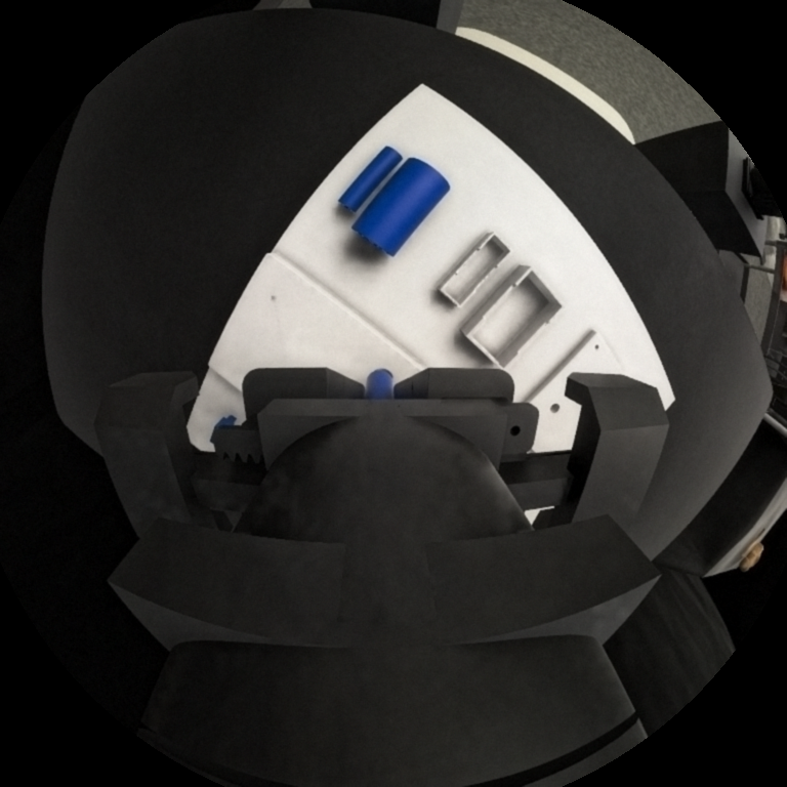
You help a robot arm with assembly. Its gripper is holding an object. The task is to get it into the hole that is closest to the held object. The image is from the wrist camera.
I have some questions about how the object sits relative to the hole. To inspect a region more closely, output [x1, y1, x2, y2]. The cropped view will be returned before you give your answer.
[340, 310, 450, 420]
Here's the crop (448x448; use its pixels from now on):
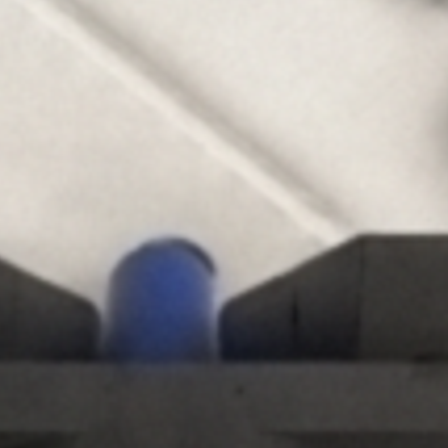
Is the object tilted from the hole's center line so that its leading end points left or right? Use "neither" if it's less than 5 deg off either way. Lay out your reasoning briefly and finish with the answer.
Leading end at (160, 293)
20 mm back along its center line: (159, 354)
If it were straight, that would be at (150, 354)
The difference has a component of 9.2 px right
At about 7.56 px/mm, that's 9.2 / 7.56 = 1.2 mm
Its back end leans asin(1.2 / 20) = 3° that way, so its leading end points left
Final answer: neither
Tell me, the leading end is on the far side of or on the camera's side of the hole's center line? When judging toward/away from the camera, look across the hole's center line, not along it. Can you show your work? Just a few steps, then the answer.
Leading end at (160, 293), hole at (169, 282)
Gap along the axis ≈ 29.9 mm
Pushed straight in, it lands at (172, 223)
Its miss has a component of 59.2 px towards the camera
Scale that way ≈ 5.4 px/mm
Offset = 59.2 / 5.4 = 11.0 mm
Final answer: Camera's side
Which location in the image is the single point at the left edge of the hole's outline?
(121, 274)
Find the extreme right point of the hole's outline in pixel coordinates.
(217, 290)
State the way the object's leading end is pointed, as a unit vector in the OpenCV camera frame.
[-0.04, -0.43, 0.90]
